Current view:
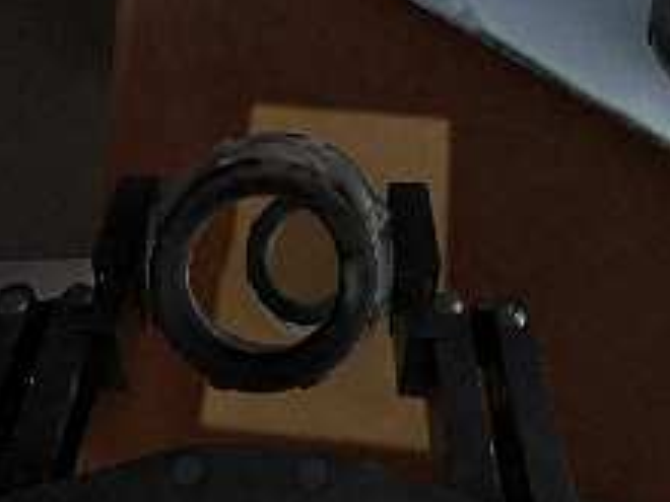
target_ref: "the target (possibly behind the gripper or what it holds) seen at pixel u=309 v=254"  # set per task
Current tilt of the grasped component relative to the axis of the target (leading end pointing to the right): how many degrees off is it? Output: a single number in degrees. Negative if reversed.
-9

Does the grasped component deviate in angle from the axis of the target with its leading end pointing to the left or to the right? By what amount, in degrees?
9° left

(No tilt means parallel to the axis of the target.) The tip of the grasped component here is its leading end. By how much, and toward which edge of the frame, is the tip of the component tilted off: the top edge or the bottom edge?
8° toward the top edge

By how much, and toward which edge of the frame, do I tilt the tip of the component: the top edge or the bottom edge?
8° toward the bottom edge
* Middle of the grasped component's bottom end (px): (277, 244)
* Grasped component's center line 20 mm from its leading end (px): (272, 255)
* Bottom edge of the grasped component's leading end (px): (275, 362)
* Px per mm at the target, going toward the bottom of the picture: 4.0

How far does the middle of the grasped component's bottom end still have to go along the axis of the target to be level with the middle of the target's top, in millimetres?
Hard to tell from nearly end-on: about 26 to 48 mm. A look from the side would settle it.
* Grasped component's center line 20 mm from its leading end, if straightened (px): (254, 239)
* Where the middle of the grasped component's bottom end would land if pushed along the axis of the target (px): (309, 251)
